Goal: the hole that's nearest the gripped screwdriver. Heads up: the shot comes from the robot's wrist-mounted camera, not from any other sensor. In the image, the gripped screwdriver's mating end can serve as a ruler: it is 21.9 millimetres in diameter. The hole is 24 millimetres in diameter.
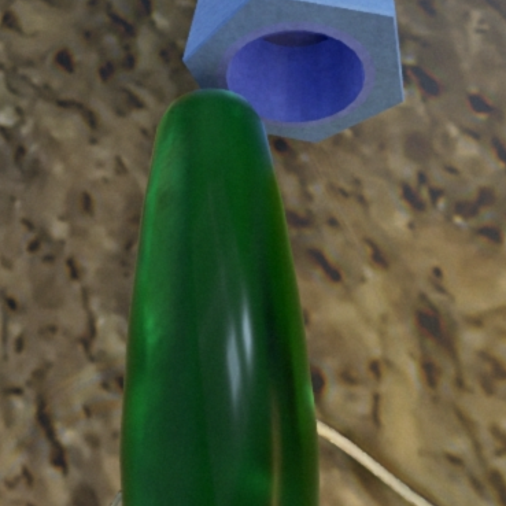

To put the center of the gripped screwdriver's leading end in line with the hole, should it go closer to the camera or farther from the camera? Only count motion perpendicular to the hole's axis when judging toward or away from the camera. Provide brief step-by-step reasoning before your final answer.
Leading end at [209, 109], hole at [292, 82]
Gap along the axis ≈ 5.8 mm
Pushed straight in, it lands at [214, 85]
Its miss has a component of 11.5 px farther from the camera
Scale that way ≈ 3.61 px/mm
Offset = 11.5 / 3.61 = 3.2 mm
=> closer
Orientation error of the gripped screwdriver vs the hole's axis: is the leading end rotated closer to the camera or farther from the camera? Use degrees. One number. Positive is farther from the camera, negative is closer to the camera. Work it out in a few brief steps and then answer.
If it were straight, the gripped screwdriver would be seen about 53° from end-on
It's seen about 53° from end-on
Its tail end leans 53 - 53 = 0°
=> 0
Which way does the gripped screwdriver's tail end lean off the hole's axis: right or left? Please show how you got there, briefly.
Leading end at [209, 109]
50 mm back along its center line: [219, 453]
If it were straight, that would be at [146, 445]
The difference has a component of 73.3 px right
At about 8.61 px/mm, that's 73.3 / 8.61 = 8.5 mm
Its tail end leans asin(8.5 / 50) = 10° that way, so its leading end points left
=> right
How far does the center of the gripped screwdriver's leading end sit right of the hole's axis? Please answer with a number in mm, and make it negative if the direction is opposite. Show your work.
Leading end at [209, 109], hole at [292, 82]
Gap along the axis ≈ 5.8 mm
Pushed straight in, it lands at [214, 85]
Its miss has a component of 77.5 px left
Scale that way ≈ 5.43 px/mm
Offset = 77.5 / 5.43 = 14.3 mm
=> -14.3
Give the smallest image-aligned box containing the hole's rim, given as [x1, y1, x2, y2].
[225, 30, 365, 122]
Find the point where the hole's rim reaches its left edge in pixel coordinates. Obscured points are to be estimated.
[225, 75]
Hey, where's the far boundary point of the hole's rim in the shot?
[283, 121]
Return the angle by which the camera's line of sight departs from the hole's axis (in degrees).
48
